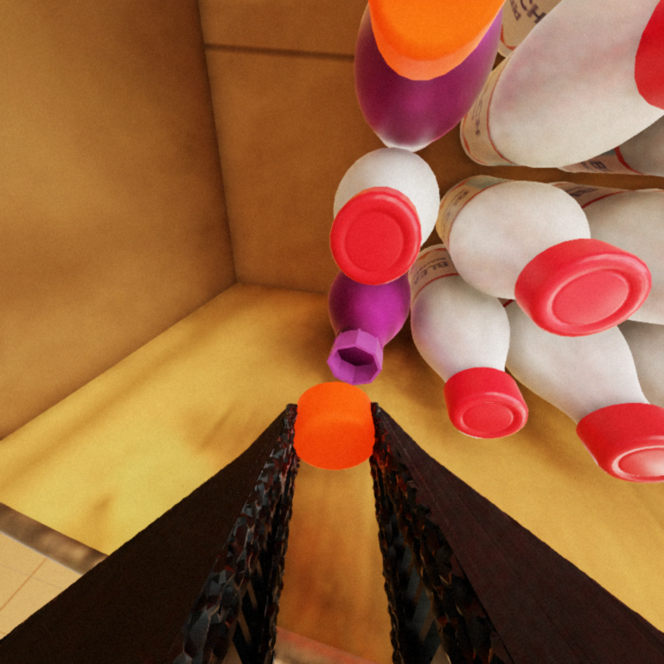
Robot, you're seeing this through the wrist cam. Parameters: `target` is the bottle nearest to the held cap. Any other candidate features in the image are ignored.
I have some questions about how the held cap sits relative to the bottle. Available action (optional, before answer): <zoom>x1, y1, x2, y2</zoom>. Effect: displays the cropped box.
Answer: <zoom>250, 320, 420, 490</zoom>
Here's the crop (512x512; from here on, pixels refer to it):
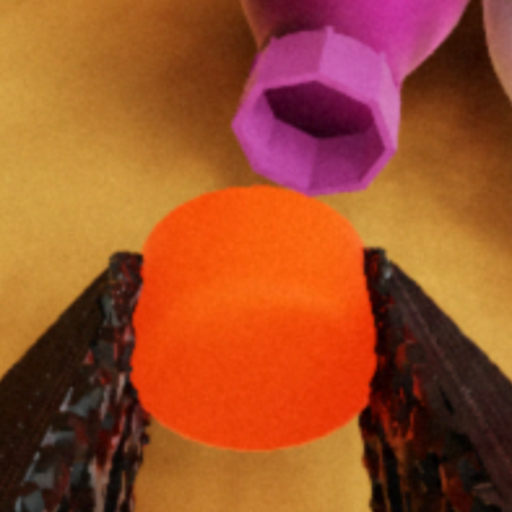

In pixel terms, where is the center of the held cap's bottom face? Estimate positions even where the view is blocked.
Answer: (253, 275)

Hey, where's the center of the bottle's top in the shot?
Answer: (311, 138)

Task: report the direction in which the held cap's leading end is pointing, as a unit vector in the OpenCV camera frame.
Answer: [0.00, -0.49, 0.87]

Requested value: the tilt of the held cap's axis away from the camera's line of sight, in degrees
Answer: 47

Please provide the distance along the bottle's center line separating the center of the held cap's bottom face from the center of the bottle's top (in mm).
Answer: 22.5

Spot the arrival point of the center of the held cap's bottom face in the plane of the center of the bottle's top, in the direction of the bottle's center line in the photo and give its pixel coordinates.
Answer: (284, 158)

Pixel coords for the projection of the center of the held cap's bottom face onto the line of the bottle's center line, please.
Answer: (285, 255)

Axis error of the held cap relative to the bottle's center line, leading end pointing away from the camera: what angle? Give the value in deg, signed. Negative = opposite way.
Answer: 7

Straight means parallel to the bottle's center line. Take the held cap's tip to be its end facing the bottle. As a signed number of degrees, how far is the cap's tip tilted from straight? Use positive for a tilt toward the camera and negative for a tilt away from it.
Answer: -7°

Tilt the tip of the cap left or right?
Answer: Right

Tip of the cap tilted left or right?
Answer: Left

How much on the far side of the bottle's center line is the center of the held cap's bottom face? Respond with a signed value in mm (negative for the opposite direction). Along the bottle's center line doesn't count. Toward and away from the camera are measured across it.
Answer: 5.5

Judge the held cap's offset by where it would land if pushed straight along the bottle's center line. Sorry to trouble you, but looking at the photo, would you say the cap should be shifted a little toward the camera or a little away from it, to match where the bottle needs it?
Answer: toward
